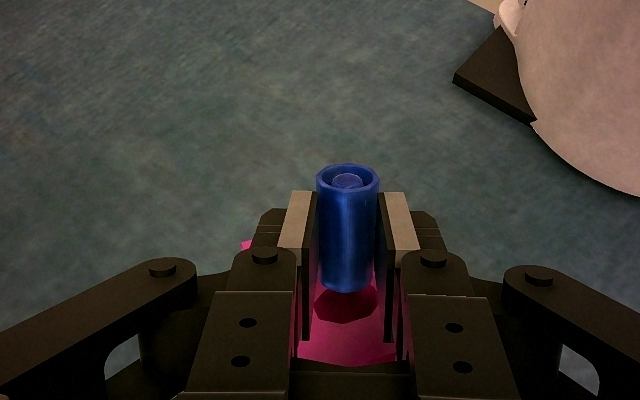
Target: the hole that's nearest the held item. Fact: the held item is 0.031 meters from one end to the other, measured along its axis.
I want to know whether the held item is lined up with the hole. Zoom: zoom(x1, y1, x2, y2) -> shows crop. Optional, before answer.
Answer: zoom(220, 140, 480, 400)
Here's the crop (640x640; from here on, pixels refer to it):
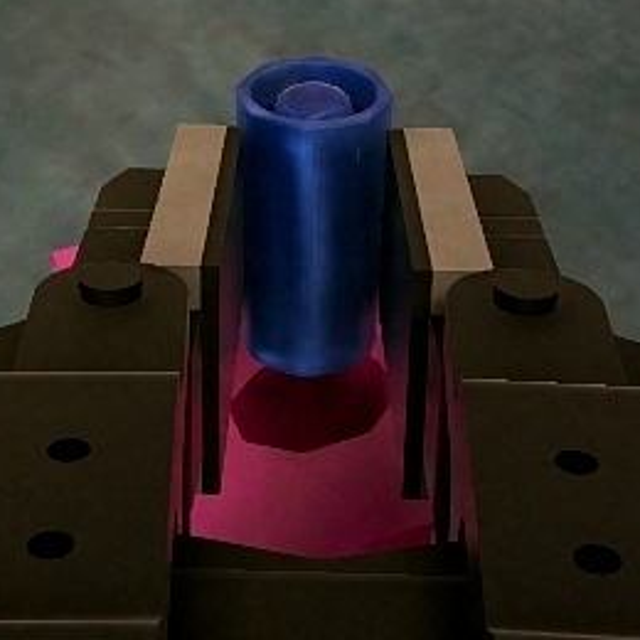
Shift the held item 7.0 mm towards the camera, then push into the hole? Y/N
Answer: No. That move goes the wrong way. Swing the held item's back end 10 deg left and 5 deg away from the camera, pivoting on its leading end. Move the held item 7.0 mm away from the camera. Then push it straight in.
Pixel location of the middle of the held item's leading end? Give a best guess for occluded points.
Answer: (308, 335)
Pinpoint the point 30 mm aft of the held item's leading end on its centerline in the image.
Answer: (314, 99)
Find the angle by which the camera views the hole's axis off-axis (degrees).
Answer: 56 deg
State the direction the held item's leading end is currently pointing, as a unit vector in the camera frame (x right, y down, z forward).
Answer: [0.00, 0.87, 0.48]
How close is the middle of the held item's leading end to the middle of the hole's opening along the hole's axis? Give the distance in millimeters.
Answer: 13.2 mm
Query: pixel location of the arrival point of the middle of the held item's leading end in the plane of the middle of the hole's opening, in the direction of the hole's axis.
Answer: (327, 430)
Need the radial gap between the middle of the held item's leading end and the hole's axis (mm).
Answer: 7.1 mm
